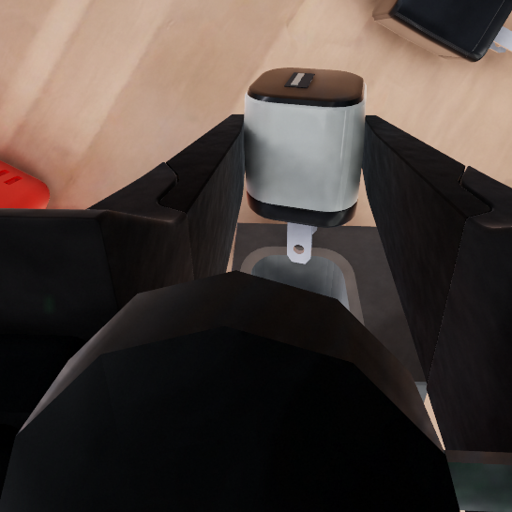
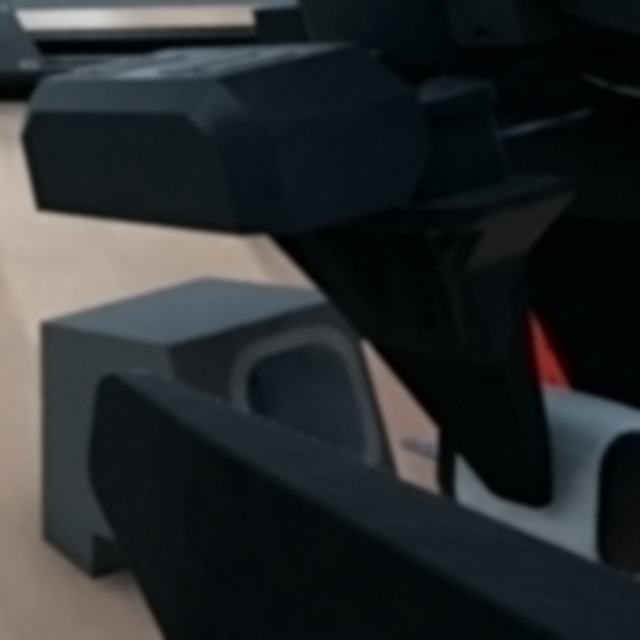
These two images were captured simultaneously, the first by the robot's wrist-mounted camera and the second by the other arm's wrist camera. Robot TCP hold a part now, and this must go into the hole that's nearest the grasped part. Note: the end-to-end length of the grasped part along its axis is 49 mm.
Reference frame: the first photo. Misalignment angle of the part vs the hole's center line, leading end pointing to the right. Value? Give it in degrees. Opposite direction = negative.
1
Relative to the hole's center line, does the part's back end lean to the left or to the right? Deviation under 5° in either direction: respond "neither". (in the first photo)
neither
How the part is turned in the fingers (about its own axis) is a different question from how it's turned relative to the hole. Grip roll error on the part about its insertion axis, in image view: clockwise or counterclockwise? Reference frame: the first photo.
clockwise
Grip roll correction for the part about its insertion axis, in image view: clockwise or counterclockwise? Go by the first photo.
counterclockwise
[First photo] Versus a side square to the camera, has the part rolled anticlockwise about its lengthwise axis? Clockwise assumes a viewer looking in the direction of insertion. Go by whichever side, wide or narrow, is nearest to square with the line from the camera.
No
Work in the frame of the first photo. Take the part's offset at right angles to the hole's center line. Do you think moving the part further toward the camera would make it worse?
Yes
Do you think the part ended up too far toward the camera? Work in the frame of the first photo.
Yes
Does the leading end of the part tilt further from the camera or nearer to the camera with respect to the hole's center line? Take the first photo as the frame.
Nearer
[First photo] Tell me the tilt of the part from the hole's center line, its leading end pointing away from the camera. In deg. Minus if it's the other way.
-10
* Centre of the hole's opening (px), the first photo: (298, 295)
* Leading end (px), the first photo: (302, 246)
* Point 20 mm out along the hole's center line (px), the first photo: (300, 251)
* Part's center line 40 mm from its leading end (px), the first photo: (306, 114)
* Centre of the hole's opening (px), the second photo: (306, 414)
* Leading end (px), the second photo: (408, 414)
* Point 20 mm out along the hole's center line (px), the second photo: (380, 431)
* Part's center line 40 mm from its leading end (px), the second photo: (605, 485)
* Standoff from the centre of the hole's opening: 28.4 mm
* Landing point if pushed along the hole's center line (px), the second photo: (300, 392)
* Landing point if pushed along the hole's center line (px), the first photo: (298, 311)
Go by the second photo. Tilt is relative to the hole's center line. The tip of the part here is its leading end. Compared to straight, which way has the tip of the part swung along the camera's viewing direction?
Toward the camera
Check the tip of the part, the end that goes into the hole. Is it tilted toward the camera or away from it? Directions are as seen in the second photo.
Toward the camera
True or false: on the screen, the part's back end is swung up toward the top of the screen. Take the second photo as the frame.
False
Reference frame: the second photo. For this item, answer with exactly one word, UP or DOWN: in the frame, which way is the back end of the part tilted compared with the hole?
DOWN
